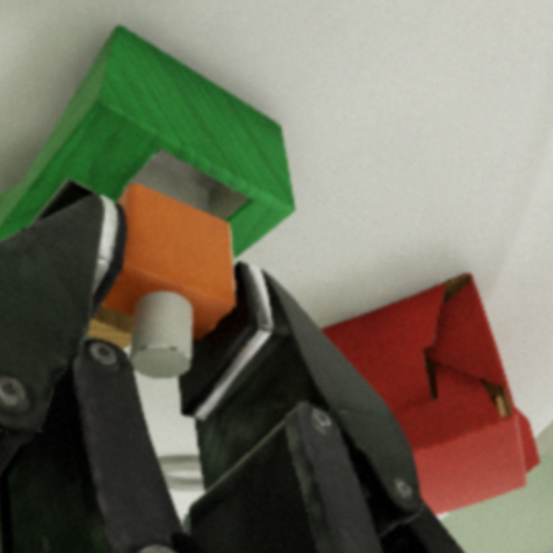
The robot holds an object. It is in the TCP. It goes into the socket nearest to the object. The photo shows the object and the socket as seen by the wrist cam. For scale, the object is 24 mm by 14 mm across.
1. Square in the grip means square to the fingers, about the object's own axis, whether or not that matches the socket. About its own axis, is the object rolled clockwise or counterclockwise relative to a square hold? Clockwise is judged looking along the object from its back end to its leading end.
counterclockwise
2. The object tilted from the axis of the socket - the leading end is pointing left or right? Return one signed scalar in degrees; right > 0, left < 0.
-1
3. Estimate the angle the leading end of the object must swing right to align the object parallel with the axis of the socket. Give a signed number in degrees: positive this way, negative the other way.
1
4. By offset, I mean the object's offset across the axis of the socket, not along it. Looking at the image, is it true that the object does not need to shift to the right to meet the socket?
No
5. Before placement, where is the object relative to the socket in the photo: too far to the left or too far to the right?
It's too far to the left.
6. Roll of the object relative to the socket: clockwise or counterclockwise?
counterclockwise
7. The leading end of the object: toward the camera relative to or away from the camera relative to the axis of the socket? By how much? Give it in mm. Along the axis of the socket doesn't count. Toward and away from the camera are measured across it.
7.9 mm toward
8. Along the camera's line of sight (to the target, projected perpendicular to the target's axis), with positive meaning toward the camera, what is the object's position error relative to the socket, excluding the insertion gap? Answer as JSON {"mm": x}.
{"mm": 7.9}
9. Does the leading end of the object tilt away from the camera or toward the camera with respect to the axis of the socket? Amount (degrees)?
6° away
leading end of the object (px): x=168, y=220
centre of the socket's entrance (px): x=186, y=196
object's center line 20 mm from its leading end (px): x=164, y=291
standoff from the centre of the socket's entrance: 15.2 mm
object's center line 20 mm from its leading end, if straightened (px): x=163, y=299
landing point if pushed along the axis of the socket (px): x=172, y=171
